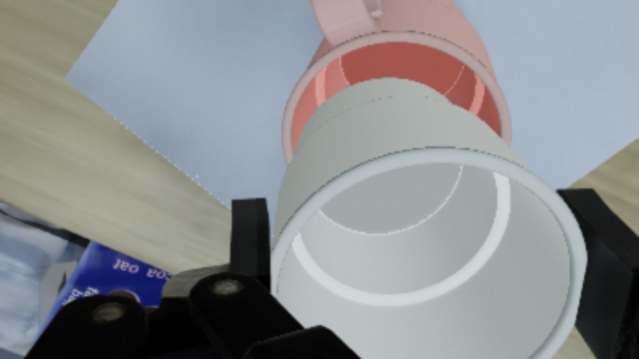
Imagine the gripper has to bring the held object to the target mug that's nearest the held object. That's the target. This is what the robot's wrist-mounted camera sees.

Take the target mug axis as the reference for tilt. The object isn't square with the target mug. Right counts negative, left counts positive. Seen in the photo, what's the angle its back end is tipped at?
-10°
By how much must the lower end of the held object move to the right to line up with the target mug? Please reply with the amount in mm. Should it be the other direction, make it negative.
+2.5
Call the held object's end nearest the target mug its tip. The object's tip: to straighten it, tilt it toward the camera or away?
Toward, by 6°.
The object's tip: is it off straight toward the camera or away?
Away, by 6°.
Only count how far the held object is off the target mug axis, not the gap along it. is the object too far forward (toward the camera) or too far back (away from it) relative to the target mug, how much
too far back, 0.8 mm
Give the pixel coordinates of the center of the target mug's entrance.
(392, 143)
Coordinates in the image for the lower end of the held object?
(380, 161)
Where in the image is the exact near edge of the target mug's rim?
(404, 42)
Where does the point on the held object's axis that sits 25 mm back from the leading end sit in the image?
(393, 203)
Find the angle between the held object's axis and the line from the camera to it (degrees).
25
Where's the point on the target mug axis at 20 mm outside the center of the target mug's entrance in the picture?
(388, 180)
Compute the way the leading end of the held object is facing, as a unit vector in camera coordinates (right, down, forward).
[0.03, -0.52, 0.86]
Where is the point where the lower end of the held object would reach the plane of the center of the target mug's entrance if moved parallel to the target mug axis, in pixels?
(382, 144)
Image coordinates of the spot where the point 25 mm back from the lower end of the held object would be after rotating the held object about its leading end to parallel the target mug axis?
(374, 211)
